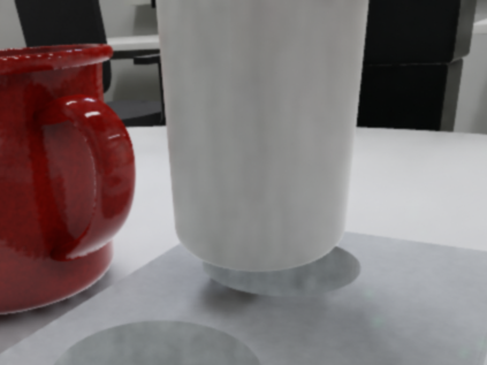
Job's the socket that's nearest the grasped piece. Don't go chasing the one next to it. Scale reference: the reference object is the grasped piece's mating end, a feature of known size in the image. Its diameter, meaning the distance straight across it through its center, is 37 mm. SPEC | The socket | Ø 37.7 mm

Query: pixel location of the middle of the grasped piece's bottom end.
[257, 232]
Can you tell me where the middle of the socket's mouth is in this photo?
[279, 262]
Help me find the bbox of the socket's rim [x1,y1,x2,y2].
[202, 236, 360, 296]
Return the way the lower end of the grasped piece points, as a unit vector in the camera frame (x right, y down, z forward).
[0.12, 0.83, 0.54]
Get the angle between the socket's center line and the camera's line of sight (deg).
67.2
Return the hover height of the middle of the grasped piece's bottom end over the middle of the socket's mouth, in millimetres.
11.6
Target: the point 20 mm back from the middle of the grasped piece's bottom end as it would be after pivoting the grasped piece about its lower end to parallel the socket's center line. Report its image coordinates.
[259, 142]
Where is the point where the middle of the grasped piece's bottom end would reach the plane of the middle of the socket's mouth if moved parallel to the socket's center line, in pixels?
[256, 278]
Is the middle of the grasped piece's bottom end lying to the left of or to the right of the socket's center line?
Left
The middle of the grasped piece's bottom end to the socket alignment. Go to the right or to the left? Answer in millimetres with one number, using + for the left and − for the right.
-5.1
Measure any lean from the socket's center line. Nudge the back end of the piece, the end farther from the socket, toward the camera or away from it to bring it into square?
Away from it
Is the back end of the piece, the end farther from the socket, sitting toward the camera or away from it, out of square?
Toward the camera
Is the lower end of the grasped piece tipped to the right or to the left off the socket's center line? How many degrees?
0.8 deg right
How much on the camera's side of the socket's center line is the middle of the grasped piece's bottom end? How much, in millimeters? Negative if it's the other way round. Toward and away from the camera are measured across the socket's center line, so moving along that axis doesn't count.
10.1
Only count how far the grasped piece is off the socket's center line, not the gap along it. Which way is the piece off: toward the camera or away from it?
Toward the camera, 10.1 mm.
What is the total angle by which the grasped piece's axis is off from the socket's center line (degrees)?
9.5
